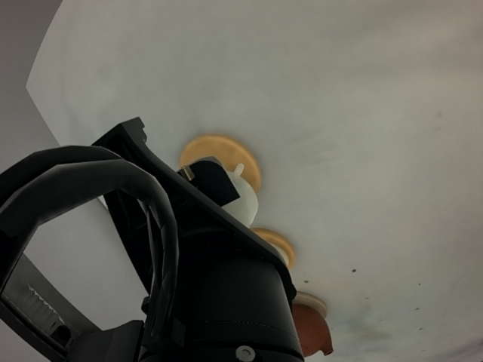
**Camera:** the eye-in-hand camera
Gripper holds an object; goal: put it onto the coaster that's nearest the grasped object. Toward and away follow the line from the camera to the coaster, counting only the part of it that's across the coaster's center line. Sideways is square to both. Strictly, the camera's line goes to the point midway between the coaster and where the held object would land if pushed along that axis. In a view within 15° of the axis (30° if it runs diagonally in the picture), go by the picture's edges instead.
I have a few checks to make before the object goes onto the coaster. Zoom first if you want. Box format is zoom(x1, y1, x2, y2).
zoom(150, 70, 340, 260)
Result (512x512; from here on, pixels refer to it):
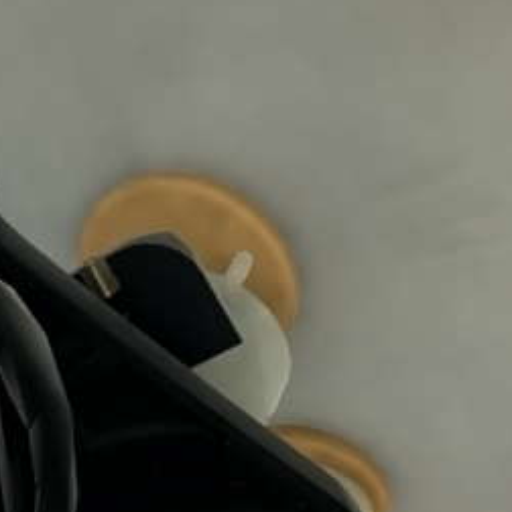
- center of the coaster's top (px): [179, 288]
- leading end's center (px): [198, 347]
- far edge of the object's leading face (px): [163, 401]
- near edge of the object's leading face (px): [242, 282]
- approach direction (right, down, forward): [0.28, -0.54, 0.80]
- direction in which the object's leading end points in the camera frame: [0.28, -0.51, 0.82]
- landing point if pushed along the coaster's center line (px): [217, 315]
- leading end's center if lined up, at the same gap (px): [158, 318]
